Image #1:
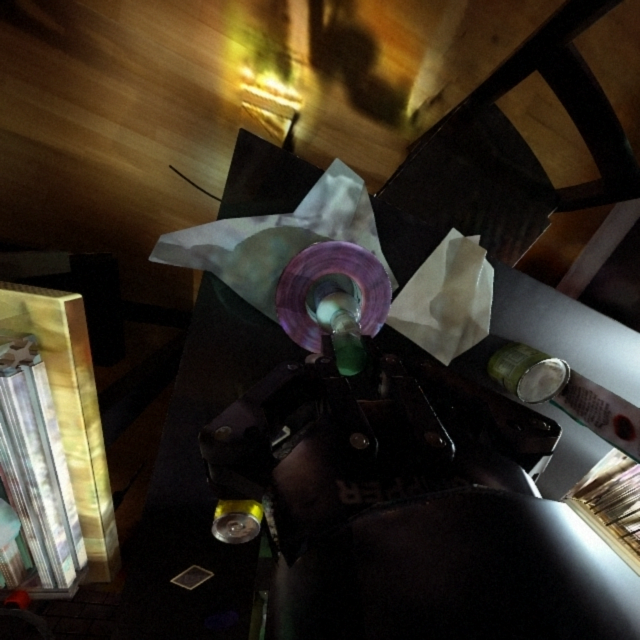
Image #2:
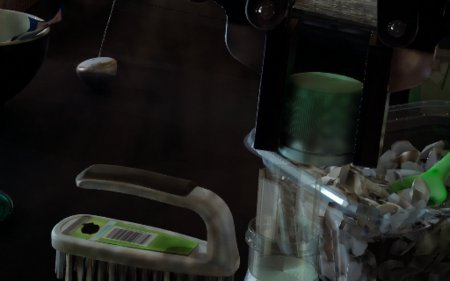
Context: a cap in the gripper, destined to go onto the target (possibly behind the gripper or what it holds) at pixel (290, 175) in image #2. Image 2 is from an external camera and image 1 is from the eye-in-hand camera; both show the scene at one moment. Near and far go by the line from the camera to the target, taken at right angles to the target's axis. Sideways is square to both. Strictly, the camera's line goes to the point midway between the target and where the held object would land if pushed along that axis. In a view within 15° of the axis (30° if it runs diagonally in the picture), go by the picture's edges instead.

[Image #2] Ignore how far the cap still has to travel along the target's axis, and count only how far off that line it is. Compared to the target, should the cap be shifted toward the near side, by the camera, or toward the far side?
Toward the near side, 2 mm.
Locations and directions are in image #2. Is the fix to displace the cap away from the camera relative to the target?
No
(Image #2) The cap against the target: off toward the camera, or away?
away
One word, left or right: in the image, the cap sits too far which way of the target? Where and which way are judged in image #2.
right
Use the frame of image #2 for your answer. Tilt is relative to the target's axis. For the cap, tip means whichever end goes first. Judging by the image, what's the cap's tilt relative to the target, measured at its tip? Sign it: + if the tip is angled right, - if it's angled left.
-2°
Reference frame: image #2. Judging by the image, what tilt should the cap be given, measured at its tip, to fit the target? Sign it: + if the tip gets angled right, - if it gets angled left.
2°
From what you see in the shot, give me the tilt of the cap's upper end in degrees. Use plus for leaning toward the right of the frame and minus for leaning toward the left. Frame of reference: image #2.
2°
